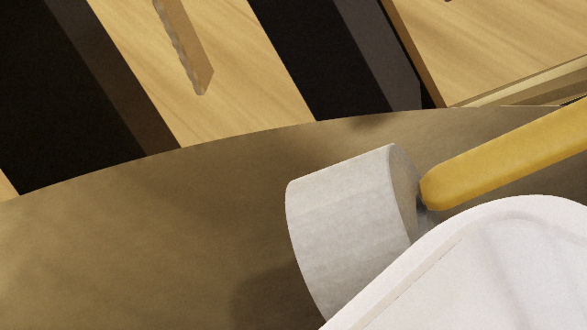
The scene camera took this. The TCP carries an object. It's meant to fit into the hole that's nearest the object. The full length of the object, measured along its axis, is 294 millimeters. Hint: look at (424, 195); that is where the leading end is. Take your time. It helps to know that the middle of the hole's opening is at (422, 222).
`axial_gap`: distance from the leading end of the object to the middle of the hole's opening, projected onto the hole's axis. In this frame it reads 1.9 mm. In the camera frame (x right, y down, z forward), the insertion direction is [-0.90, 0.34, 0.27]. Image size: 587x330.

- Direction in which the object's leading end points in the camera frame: [-0.90, 0.38, 0.21]
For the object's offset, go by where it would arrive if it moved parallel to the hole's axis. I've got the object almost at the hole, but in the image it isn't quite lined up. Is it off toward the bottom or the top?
top
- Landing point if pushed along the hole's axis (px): (418, 197)
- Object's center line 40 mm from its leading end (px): (544, 145)
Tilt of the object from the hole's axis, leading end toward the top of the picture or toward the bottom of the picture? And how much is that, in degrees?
Down, 2.2°
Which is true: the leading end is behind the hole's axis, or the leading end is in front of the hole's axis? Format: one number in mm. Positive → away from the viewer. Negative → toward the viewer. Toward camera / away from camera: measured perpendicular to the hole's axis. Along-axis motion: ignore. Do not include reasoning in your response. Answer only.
6.9
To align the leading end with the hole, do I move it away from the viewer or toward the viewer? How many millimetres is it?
Toward, 6.9 mm
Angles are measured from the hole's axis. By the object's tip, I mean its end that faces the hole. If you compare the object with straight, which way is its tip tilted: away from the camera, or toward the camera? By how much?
Toward the camera, 3.5 degrees
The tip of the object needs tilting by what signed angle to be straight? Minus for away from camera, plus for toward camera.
-3.5°
